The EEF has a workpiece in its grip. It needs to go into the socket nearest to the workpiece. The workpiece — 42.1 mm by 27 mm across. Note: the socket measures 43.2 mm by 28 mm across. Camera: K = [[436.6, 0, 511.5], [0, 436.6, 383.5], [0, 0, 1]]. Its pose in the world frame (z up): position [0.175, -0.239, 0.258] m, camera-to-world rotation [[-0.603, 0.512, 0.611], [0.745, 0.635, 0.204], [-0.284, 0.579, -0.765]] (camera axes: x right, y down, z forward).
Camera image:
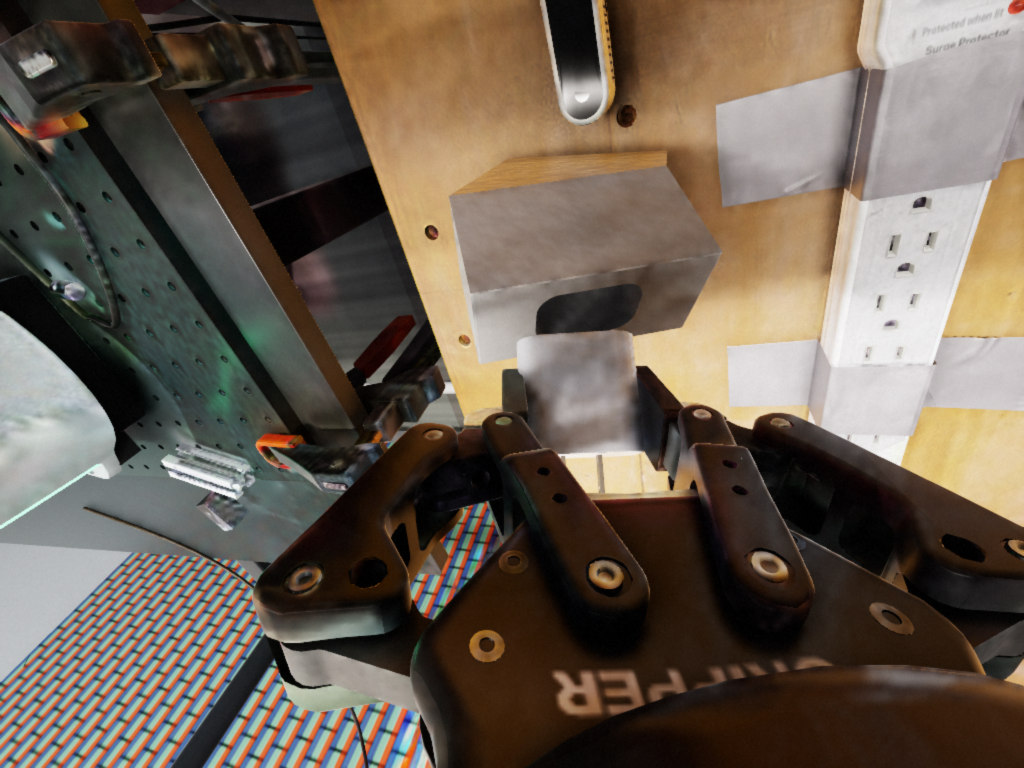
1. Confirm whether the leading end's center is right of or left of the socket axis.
Left
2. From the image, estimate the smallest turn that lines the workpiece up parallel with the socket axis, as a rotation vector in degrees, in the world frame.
[3, -16, 12]
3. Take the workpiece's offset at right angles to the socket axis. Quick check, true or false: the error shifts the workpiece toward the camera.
True
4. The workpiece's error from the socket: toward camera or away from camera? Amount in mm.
Toward camera, 7 mm.
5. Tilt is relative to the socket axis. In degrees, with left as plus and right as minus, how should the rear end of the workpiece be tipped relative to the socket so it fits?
-15°
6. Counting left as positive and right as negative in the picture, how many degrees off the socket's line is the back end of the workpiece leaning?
15°
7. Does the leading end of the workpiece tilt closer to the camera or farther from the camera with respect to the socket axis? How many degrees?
Closer, 14 degrees
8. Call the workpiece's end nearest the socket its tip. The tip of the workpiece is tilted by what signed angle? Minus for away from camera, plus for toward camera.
+14°
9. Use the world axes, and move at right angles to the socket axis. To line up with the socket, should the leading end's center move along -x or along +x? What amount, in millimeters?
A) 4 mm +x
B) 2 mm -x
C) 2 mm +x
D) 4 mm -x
D
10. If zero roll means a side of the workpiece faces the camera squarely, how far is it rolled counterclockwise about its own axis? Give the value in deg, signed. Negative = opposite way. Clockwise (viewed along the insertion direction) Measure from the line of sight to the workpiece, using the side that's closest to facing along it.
-4
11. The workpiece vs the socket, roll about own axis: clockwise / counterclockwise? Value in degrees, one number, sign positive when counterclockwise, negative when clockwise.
6
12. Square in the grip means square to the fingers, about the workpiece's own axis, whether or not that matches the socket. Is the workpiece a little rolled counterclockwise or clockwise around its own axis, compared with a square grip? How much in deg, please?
Counterclockwise, 6 degrees
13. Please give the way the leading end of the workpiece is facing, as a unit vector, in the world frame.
[-0.34, -0.60, -0.73]
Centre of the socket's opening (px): [587, 313]
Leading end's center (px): [573, 344]
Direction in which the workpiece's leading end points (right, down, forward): [-0.03, -0.97, 0.22]
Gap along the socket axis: 16 mm
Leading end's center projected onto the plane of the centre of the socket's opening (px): [562, 312]
